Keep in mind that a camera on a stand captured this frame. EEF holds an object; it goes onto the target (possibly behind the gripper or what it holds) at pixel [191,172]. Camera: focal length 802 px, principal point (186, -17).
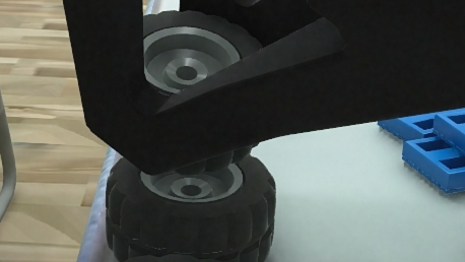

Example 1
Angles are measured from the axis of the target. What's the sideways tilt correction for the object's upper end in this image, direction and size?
Left, 3°
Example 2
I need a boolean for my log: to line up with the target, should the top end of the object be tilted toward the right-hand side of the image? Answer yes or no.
no
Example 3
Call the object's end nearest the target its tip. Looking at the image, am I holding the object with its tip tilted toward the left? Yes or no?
Yes
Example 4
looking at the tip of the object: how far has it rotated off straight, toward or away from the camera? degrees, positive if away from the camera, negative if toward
+18°
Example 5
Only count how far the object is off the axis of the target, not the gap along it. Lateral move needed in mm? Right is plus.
2.2 mm
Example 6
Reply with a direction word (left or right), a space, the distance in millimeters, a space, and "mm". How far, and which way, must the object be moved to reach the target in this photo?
right 2.2 mm
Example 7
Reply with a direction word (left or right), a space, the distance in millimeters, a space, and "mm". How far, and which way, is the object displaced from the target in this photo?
left 2.2 mm
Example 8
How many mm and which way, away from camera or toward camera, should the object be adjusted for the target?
4.5 mm toward the camera.
